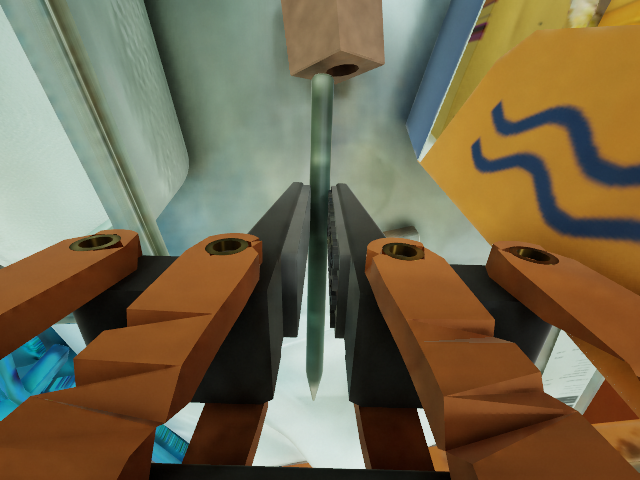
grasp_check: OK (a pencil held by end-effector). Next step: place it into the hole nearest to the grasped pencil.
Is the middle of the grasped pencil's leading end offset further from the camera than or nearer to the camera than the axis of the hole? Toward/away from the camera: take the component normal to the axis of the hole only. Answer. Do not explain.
nearer
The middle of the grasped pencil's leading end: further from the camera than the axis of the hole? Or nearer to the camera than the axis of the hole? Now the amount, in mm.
nearer, 9.3 mm
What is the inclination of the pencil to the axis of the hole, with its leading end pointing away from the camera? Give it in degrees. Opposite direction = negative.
2
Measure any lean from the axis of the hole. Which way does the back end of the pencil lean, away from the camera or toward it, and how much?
Toward the camera, 2 degrees.
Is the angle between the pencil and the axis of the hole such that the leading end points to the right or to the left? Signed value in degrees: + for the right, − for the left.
8
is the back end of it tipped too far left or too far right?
left
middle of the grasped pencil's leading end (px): (322, 76)
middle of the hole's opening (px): (342, 70)
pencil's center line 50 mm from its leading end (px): (318, 212)
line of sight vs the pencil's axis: 72°
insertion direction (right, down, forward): [-0.11, -0.96, -0.25]
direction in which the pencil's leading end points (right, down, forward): [0.03, -0.97, -0.23]
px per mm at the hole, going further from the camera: 0.9
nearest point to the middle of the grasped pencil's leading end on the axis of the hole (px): (343, 81)
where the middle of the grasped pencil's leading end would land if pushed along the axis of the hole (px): (321, 65)
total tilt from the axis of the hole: 8°
